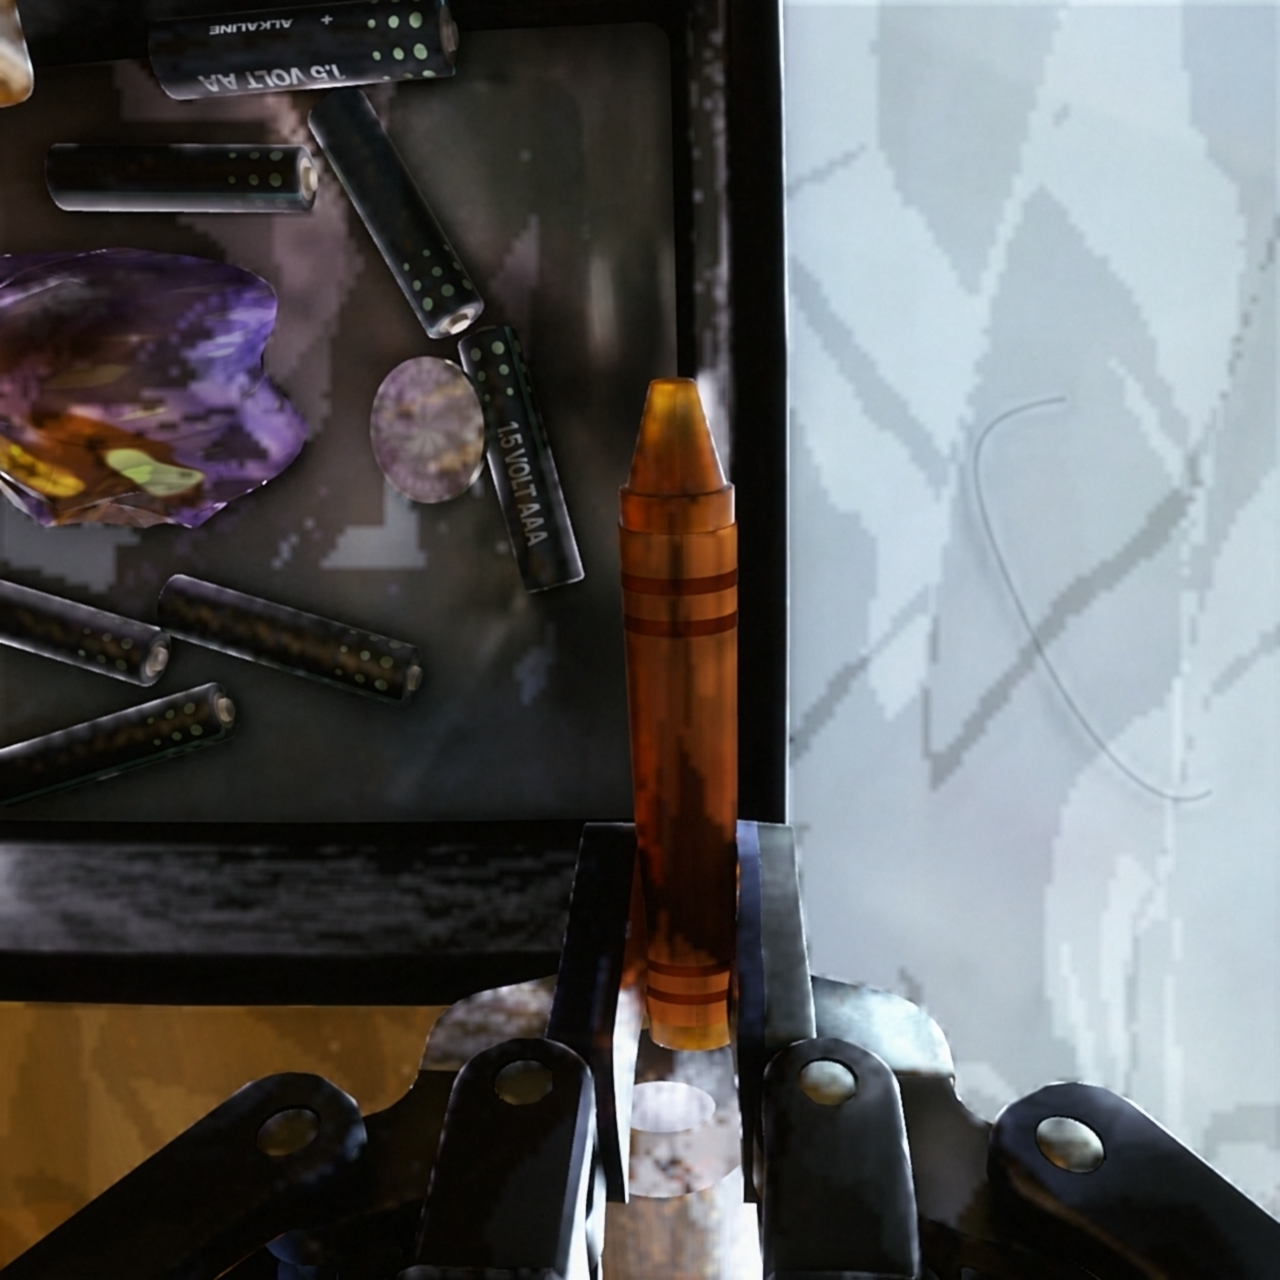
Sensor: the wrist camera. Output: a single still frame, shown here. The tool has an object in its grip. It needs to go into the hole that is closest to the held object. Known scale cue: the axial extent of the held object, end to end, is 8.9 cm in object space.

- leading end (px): (692, 1036)
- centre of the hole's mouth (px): (662, 1106)
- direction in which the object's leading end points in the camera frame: [0.04, 0.84, 0.53]
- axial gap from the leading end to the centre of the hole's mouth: 8 mm
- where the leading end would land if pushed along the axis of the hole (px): (693, 1076)

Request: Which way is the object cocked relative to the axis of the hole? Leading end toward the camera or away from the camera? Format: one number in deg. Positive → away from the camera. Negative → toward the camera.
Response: -1

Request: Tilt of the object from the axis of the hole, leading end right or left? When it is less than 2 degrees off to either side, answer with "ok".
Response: ok

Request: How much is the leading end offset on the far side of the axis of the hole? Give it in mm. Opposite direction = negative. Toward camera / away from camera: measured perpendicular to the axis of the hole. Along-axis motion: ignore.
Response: +5

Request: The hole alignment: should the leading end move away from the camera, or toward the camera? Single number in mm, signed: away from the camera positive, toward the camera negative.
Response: -5
